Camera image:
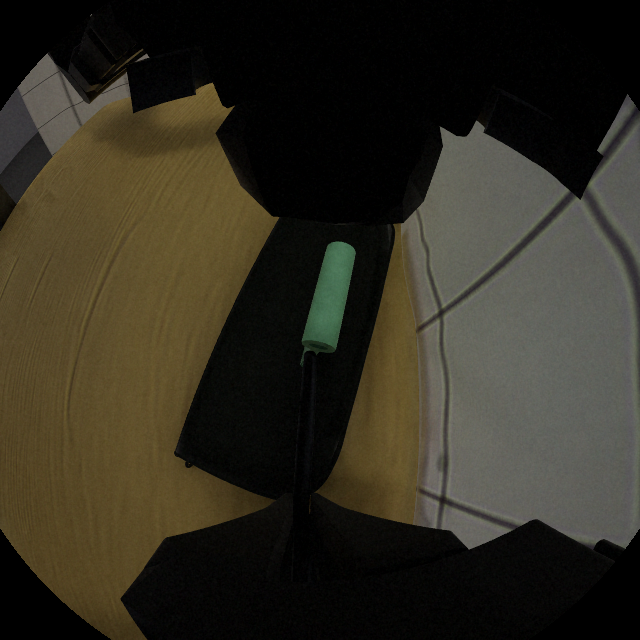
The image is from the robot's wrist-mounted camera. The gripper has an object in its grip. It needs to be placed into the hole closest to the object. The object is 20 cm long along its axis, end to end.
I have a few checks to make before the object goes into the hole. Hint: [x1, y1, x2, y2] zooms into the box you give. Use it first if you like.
[250, 320, 370, 440]
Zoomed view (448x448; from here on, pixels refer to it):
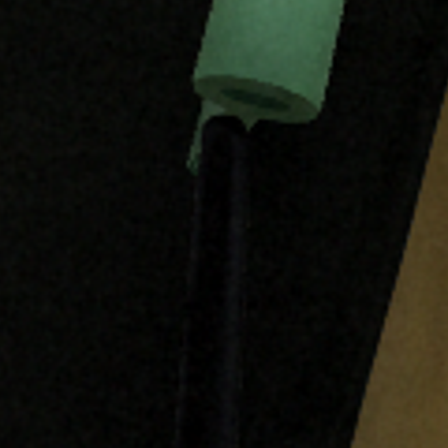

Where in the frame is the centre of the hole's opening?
(255,99)

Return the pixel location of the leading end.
(225,114)

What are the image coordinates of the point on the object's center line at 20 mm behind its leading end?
(211,312)

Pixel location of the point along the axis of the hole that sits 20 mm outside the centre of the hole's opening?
(209,291)

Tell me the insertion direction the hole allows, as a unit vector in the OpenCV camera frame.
[0.22, -0.90, 0.38]

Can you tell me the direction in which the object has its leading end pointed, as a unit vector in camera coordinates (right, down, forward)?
[0.07, -0.99, 0.10]

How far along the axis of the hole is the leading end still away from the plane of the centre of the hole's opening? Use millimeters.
2.8 mm

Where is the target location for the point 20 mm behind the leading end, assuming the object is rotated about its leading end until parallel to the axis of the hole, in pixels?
(177,311)

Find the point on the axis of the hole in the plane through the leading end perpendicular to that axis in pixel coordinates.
(249,125)

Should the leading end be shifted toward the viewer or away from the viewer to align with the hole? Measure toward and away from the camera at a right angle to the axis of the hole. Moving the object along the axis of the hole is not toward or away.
Away

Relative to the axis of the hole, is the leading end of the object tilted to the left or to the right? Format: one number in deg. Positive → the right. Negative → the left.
-9

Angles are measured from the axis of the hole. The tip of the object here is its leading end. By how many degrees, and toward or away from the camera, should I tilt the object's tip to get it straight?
16 degrees, away from the camera.

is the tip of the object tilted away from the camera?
no

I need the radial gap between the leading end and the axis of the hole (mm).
3.4
